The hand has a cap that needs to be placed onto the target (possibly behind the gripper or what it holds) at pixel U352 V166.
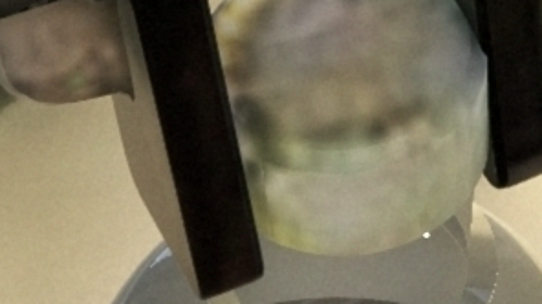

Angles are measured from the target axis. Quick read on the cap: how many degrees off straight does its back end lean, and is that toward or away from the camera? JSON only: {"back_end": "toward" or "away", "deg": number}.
{"back_end": "toward", "deg": 6}
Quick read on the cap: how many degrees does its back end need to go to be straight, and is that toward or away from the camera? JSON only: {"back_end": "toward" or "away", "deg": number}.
{"back_end": "away", "deg": 6}
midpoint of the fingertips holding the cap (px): [346, 176]
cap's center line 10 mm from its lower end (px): [342, 75]
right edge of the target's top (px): [477, 170]
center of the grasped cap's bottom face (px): [348, 141]
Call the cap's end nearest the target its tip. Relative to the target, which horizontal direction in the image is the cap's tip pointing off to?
Right
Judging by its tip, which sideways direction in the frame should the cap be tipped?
Left
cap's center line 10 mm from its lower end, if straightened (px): [351, 66]
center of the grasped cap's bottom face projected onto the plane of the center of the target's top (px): [347, 168]
